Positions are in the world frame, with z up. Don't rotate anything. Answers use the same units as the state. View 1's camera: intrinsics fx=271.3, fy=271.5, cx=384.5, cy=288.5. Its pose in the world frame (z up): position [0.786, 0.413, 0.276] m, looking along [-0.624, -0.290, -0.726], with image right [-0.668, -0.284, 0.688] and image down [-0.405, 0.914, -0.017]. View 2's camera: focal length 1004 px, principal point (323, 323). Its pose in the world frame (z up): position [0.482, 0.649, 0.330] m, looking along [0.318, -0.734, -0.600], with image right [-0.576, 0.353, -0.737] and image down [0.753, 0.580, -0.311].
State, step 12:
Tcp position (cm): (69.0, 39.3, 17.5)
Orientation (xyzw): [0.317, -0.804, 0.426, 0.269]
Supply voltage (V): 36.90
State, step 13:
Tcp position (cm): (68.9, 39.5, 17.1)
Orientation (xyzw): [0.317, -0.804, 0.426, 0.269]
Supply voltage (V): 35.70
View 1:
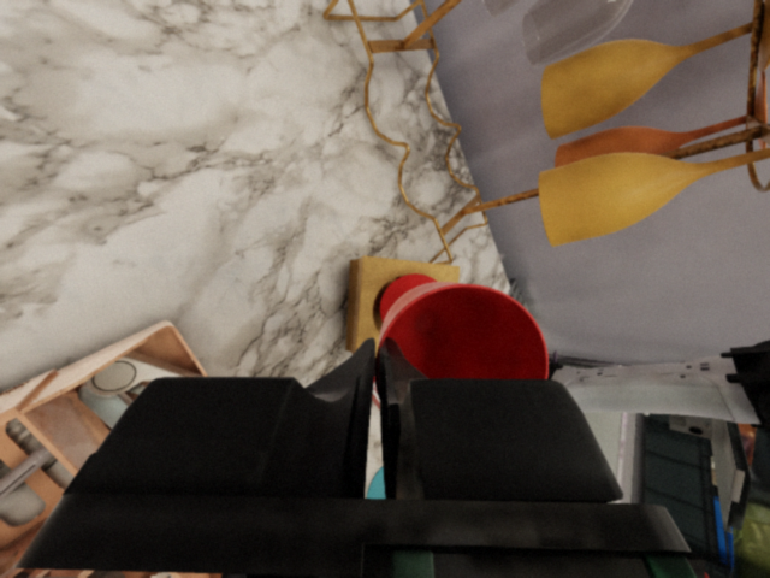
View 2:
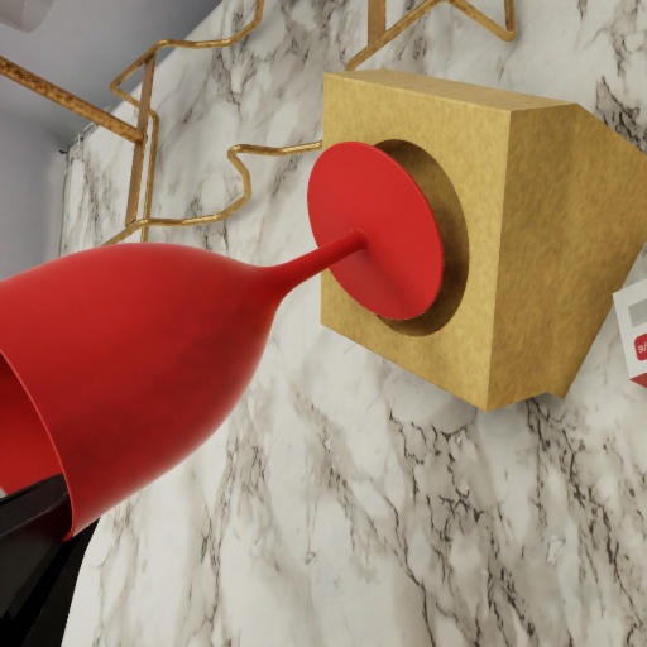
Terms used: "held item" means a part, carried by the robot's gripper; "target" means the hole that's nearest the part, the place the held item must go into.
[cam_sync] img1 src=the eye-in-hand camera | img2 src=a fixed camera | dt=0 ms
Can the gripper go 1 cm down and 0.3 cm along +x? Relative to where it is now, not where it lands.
(0.3, 0.0, -1.0)
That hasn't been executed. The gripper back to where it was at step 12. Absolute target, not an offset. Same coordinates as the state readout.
(69.0, 39.3, 17.5)
